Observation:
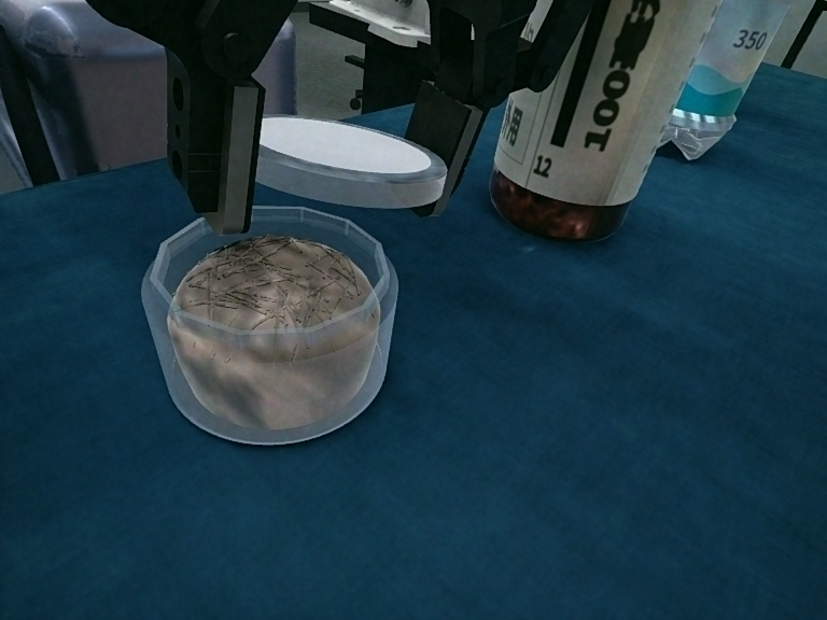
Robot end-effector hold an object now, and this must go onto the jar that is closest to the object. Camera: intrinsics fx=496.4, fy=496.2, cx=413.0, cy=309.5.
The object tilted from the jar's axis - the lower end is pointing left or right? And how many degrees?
left, 6 degrees
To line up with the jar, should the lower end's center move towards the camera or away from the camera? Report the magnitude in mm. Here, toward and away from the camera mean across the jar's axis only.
towards, 32.8 mm
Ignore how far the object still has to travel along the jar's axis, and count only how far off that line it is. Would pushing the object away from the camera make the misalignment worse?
Yes
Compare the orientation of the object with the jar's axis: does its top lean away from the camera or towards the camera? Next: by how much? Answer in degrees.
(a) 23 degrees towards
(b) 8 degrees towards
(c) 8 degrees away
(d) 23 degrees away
c
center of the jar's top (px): [276, 259]
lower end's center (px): [337, 167]
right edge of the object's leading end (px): [439, 184]
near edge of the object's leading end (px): [345, 205]
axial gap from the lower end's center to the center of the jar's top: 9.7 mm
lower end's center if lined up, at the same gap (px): [274, 224]
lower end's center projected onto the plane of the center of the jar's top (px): [336, 198]
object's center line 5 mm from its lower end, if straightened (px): [338, 150]
